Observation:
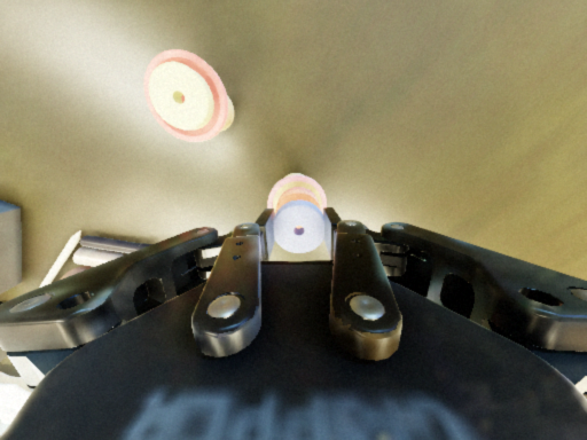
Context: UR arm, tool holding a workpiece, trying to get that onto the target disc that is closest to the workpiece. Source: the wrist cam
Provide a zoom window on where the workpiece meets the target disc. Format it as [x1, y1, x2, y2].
[240, 150, 360, 270]
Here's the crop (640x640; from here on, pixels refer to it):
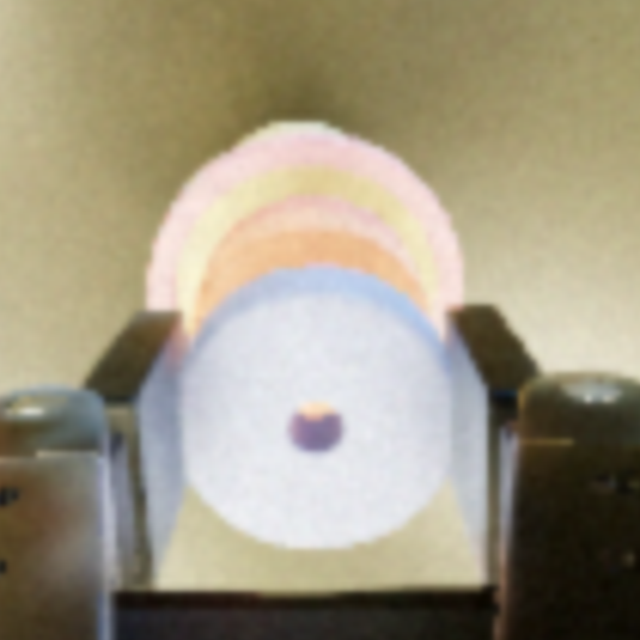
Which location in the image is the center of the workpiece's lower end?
(316, 392)
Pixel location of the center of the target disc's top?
(313, 346)
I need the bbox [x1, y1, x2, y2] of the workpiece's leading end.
[180, 262, 453, 508]
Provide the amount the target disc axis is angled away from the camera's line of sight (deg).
24
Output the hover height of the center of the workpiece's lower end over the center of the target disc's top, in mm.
15.6
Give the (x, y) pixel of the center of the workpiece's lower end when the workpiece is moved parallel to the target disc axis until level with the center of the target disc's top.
(309, 346)
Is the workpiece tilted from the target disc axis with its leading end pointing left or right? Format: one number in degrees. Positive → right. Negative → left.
+3
